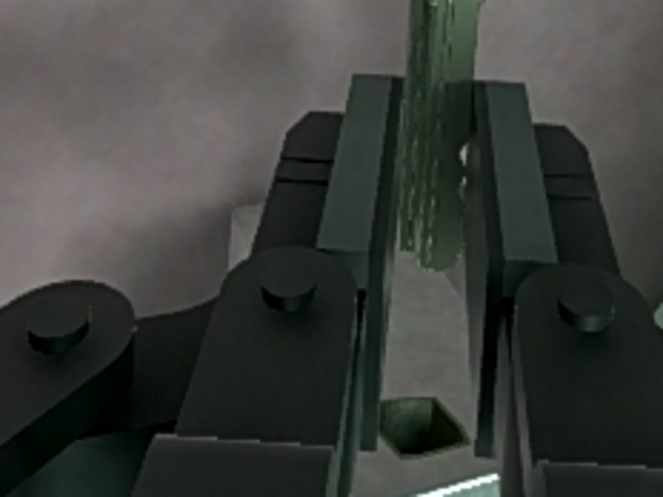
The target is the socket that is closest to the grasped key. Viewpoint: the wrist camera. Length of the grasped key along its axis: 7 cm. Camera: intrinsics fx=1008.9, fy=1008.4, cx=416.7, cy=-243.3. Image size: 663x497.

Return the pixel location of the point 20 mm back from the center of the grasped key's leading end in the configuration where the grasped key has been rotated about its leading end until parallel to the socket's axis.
[438, 117]
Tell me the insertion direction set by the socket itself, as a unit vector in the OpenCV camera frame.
[-0.08, 0.99, 0.12]
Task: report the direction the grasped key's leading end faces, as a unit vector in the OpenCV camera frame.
[-0.06, 0.99, 0.12]
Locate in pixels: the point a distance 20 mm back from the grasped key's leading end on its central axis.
[434, 117]
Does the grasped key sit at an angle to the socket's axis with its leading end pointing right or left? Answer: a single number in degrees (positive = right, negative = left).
1
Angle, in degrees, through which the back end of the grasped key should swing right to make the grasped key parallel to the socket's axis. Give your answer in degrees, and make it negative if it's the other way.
1
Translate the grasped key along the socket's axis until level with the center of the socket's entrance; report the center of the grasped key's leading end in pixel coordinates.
[412, 397]
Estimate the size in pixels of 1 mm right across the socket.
7.7
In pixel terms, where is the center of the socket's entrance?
[415, 424]
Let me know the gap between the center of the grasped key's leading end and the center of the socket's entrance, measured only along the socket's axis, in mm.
20.0
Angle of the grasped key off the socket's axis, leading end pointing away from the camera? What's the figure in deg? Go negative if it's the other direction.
0
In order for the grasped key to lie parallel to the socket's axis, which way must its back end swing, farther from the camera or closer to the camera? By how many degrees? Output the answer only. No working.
0°
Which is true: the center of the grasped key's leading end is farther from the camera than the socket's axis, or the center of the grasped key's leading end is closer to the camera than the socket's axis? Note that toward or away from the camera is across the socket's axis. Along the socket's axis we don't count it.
farther
